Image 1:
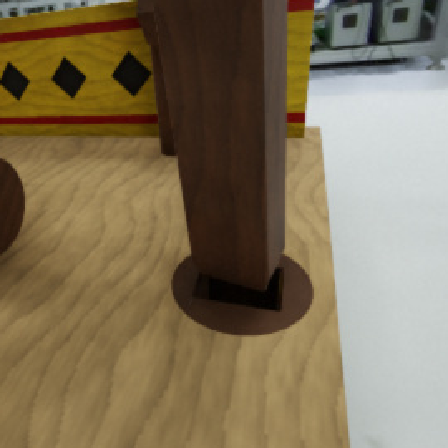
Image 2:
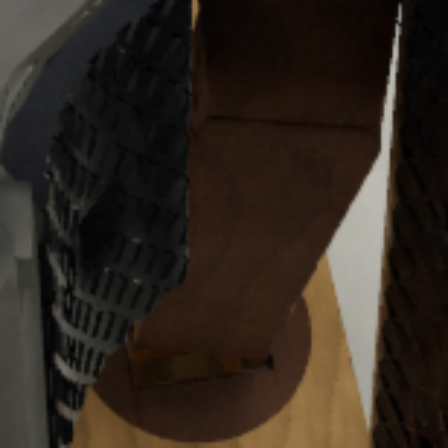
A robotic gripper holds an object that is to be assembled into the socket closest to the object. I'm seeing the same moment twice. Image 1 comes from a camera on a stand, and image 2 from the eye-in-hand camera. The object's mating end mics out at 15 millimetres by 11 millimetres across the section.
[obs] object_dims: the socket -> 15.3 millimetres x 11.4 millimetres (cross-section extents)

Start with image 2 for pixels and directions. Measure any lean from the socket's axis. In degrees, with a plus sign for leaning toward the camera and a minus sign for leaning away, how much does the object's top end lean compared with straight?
+5°
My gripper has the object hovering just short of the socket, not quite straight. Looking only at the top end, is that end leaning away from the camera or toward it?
Toward the camera.
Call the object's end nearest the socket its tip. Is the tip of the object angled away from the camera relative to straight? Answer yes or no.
yes
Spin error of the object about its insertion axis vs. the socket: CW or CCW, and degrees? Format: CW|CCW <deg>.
CW 12
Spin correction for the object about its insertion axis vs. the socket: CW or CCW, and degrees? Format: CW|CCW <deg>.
CCW 12
